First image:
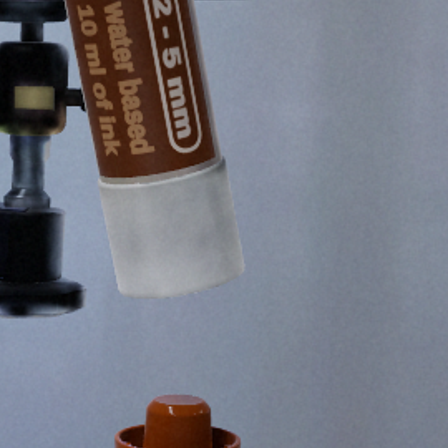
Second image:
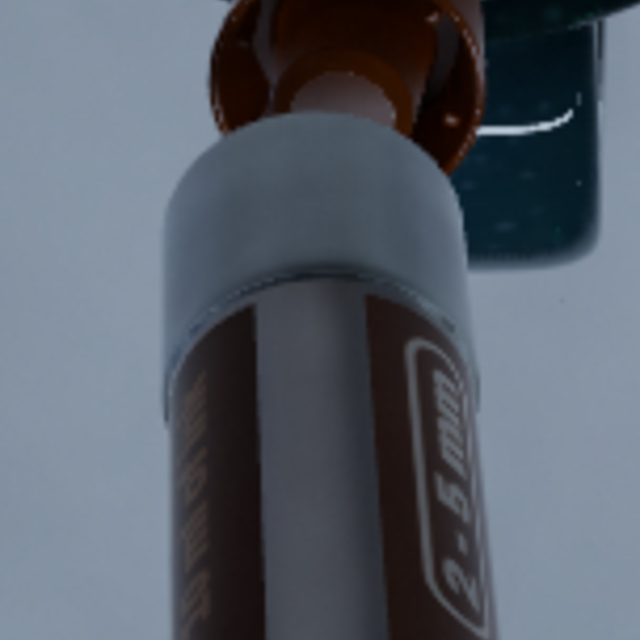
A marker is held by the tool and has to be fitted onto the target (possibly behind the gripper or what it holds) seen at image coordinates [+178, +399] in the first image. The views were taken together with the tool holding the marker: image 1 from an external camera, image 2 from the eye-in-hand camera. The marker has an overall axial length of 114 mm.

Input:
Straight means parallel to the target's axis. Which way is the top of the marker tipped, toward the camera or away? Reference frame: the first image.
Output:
toward

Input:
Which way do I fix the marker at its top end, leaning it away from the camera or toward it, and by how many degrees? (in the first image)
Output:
Away from the camera, 5°

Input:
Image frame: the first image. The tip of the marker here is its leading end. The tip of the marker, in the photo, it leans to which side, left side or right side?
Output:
right

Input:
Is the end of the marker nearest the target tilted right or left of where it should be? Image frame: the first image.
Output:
right
